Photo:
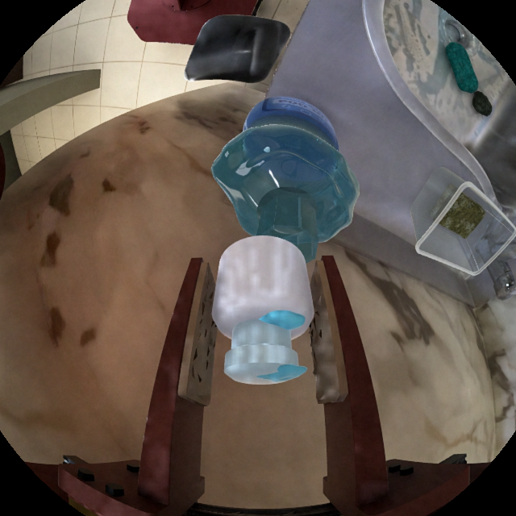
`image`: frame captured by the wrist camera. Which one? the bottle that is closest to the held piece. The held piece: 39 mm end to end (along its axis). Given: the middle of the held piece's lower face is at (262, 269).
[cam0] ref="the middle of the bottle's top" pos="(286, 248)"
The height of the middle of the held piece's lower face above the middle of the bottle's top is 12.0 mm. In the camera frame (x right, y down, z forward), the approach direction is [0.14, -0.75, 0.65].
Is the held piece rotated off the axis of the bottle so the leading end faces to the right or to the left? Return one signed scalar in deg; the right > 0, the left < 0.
-7

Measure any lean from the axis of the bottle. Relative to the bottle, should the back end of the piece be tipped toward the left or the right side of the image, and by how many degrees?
Toward the left side, 7 degrees

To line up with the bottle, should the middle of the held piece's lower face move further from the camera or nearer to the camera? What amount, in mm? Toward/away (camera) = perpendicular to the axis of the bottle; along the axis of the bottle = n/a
0.4 mm further

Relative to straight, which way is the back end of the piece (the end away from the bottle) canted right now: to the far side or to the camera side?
Camera side

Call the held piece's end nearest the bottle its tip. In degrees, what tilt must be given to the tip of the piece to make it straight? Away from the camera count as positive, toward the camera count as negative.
-5°
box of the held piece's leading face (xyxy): [219, 235, 305, 295]
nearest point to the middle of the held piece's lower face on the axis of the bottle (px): (285, 272)
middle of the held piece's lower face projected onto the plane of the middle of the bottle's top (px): (266, 245)
